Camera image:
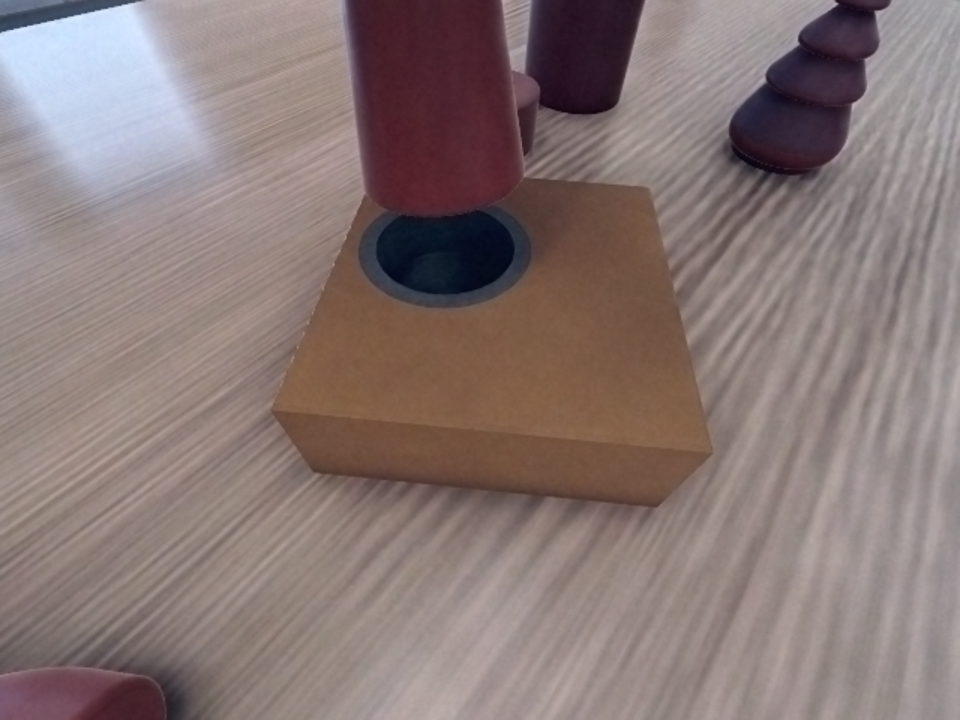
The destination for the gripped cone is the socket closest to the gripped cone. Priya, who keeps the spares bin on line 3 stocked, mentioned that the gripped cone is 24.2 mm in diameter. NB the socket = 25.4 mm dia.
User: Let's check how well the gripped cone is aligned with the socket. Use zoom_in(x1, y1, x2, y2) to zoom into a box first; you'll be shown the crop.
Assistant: zoom_in(130, 0, 660, 530)
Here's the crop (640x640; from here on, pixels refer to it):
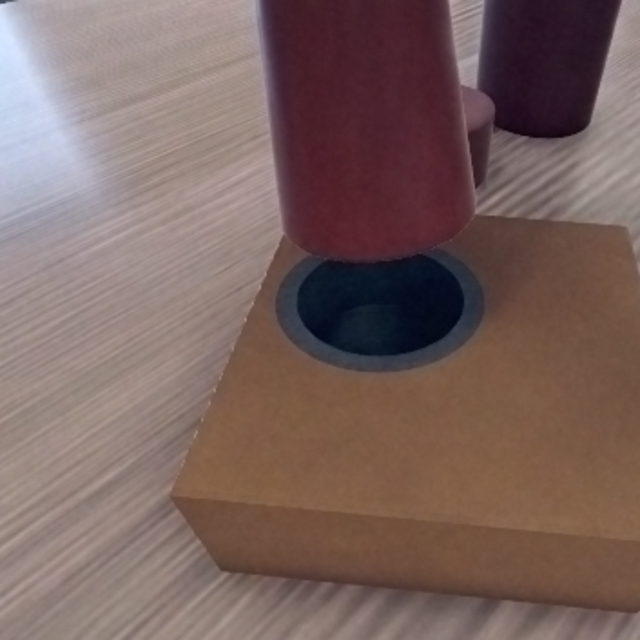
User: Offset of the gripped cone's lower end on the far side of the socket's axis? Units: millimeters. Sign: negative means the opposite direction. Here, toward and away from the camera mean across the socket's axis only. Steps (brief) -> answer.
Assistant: Leading end at (379, 211), socket at (380, 296)
Gap along the axis ≈ 16.2 mm
Pushed straight in, it lands at (383, 313)
Its miss has a component of 16.3 px toward the camera
Scale that way ≈ 4.34 px/mm
Offset = 16.3 / 4.34 = 3.8 mm
So: -3.8
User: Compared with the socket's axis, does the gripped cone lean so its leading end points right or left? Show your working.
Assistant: Leading end at (379, 211)
10 mm back along its center line: (367, 123)
If it were straight, that would be at (375, 126)
The difference has a component of 7.9 px left
At about 9.1 px/mm, that's 7.9 / 9.1 = 0.9 mm
Its tail end leans asin(0.9 / 10) = 5° that way, so its leading end points right
So: right
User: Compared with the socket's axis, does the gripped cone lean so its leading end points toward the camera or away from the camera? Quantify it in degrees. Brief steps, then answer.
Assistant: Leading end at (379, 211)
10 mm back along its center line: (367, 123)
If it were straight, that would be at (375, 126)
The difference has a component of 3.6 px away from the camera
At about 4.12 px/mm, that's 3.6 / 4.12 = 0.9 mm
Its tail end leans asin(0.9 / 10) = 5° that way, so its leading end points toward the camera
So: toward, 5°
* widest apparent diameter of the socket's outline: 167 px
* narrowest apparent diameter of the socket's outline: 108 px
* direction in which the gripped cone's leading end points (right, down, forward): [0.07, 0.66, 0.75]
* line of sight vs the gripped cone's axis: 65°
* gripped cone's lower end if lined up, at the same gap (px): (376, 195)
